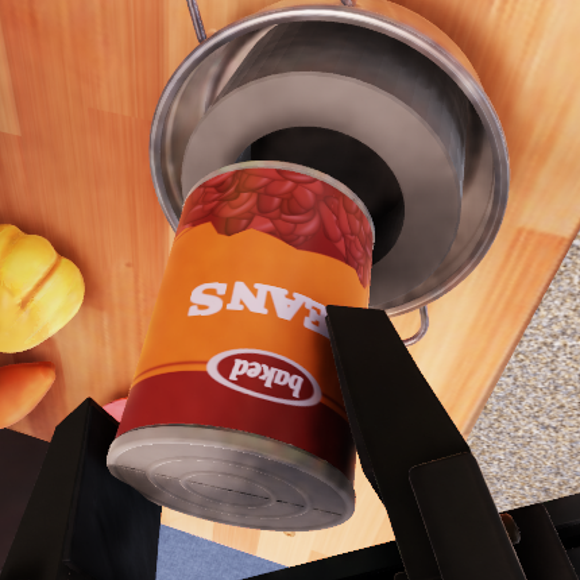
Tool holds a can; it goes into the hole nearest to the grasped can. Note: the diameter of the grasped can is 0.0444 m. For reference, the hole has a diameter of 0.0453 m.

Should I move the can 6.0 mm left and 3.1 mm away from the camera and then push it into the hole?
No. That move goes the wrong way. Tilt the can's back end 9.1° left and 11.0° toward the camera, pivoting on its leading end. Shift the can 6.0 mm right and 3.1 mm away from the camera. Then slide it straight in.
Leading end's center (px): (276, 230)
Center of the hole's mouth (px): (312, 208)
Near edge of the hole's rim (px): (343, 132)
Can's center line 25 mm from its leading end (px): (259, 320)
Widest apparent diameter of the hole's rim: 181 px
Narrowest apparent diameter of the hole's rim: 147 px
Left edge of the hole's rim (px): (228, 176)
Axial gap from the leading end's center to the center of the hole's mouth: 17.1 mm
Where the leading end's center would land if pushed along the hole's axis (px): (293, 190)
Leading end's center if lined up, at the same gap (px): (297, 249)
